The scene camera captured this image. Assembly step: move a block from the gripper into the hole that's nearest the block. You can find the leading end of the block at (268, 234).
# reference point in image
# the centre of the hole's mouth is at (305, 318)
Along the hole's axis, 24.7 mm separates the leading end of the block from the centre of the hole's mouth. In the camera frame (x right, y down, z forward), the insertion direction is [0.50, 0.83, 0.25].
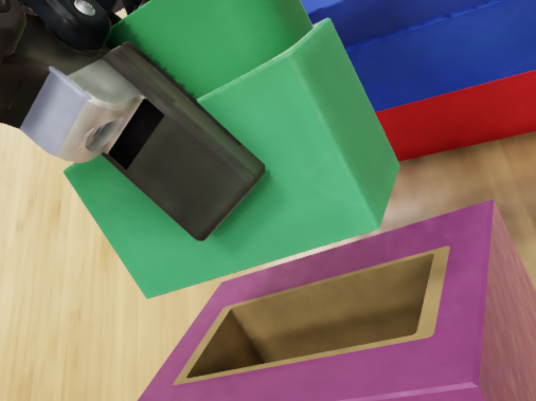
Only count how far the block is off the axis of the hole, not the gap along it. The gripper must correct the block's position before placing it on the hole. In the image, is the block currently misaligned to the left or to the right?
To the right
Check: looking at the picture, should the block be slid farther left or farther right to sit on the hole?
Farther left
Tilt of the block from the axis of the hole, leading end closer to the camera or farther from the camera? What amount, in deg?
1° farther
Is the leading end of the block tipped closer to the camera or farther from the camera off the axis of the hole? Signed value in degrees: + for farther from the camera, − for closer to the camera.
1
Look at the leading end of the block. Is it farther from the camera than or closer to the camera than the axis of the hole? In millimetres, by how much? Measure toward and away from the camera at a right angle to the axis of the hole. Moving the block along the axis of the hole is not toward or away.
1 mm closer
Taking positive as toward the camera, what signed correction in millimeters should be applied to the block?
-1 mm
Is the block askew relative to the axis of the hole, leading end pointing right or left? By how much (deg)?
1° left
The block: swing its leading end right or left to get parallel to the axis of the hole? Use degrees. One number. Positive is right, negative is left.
1
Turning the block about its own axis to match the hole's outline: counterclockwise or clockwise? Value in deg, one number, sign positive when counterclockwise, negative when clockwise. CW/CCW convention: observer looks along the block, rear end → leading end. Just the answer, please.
-1
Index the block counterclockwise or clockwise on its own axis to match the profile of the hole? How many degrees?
1° clockwise
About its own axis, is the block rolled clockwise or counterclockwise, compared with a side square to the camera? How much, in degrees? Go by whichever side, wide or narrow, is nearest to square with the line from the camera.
31° clockwise
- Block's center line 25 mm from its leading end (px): (218, 145)
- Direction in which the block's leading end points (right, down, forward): [0.49, 0.83, 0.27]
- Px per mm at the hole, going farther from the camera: 1.8
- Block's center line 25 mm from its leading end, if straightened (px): (217, 146)
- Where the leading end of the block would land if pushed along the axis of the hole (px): (315, 315)
